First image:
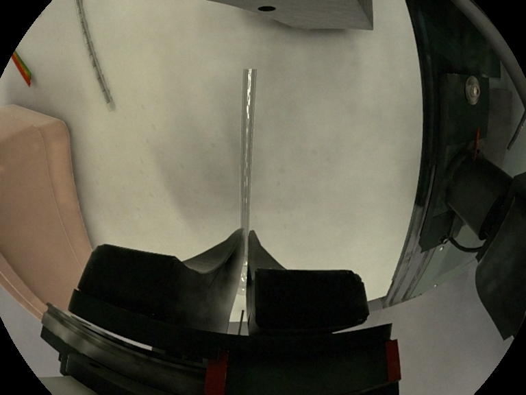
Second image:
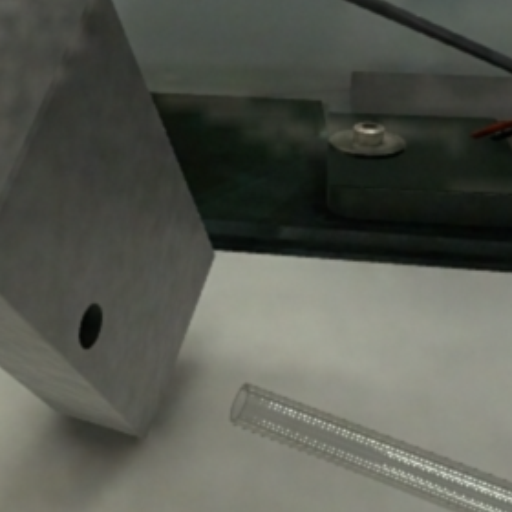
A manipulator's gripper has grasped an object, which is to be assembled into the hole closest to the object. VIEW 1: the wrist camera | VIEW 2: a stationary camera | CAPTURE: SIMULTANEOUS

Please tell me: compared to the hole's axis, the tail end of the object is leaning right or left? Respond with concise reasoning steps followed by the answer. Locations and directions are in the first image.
Leading end at (250, 68)
50 mm back along its center line: (246, 163)
If it were straight, that would be at (253, 165)
The difference has a component of 7.9 px left
At about 1.85 px/mm, that's 7.9 / 1.85 = 4.3 mm
Its tail end leans asin(4.3 / 50) = 5° that way, so its leading end points right
So: left
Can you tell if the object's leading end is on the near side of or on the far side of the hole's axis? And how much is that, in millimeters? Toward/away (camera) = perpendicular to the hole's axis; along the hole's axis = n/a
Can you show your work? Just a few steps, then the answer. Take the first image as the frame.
The first image: leading end at (250, 68), hole at (266, 8)
The second image: leading end at (239, 403), hole at (90, 326)
Let g be the gap along the axis, d the offset away from the first image's camera, and s the offset to the right in the first image
s ≈ -8.1 mm
In the first image it looks 28.6 mm out along the axis: 0.94 g + 0.35 d + 0.01 s = 28.6
In the second image it looks 5.6 mm across the axis (down is positive): 0.82 d - 0.57 s = 5.6
Solving: g = 30.1 mm, d = 1.2 mm
So: far side, 1.2 mm
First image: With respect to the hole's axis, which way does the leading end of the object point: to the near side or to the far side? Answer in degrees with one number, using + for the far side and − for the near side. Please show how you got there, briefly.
Leading end at (250, 68)
50 mm back along its center line: (246, 163)
If it were straight, that would be at (253, 165)
The difference has a component of 2.1 px to the far side
At about 0.77 px/mm, that's 2.1 / 0.77 = 2.7 mm
Its tail end leans asin(2.7 / 50) = 3° that way, so its leading end points to the near side
So: -3
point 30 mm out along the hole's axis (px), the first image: (268, 68)
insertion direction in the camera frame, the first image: [-0.02, -0.83, -0.56]
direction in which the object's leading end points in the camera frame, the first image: [0.07, -0.80, -0.60]
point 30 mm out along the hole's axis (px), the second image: (257, 369)
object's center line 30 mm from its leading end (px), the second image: (438, 480)
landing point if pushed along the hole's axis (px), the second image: (66, 355)
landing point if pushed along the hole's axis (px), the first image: (248, 10)
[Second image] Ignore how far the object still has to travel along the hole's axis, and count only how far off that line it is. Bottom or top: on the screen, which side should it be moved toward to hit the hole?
top
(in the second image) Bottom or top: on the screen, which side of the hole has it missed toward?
bottom
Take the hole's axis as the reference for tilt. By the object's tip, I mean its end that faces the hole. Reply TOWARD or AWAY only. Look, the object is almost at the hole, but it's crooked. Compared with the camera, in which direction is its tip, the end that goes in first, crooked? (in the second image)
AWAY
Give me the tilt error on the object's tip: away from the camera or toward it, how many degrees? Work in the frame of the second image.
Away from the camera, 2°
